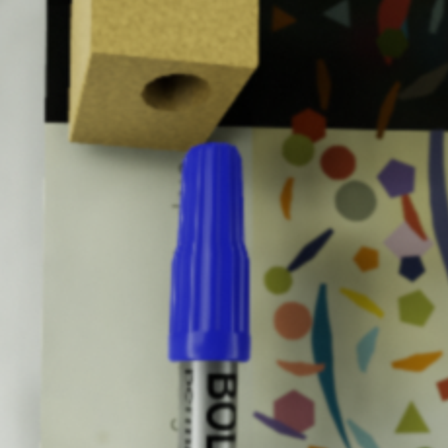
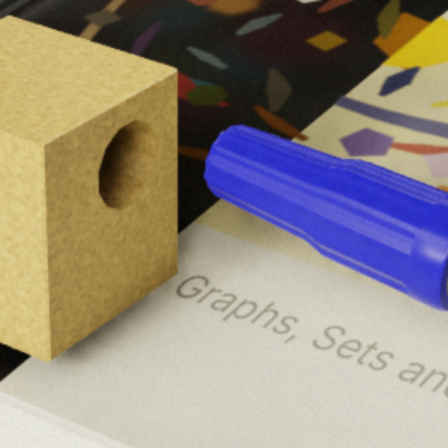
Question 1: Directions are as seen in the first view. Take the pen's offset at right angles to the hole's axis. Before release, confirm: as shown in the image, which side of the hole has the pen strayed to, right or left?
Right

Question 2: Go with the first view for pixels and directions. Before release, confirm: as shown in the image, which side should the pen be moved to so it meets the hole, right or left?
Left

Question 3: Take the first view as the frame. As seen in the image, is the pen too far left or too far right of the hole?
Too far right

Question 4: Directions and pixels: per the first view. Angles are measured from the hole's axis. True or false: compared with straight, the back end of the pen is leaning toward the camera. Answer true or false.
false

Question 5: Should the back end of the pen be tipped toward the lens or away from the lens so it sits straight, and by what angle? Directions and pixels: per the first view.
Toward the lens, 5°

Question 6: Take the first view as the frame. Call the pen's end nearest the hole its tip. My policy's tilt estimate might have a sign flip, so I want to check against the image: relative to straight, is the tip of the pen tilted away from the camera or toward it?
The tip is tilted toward the camera.
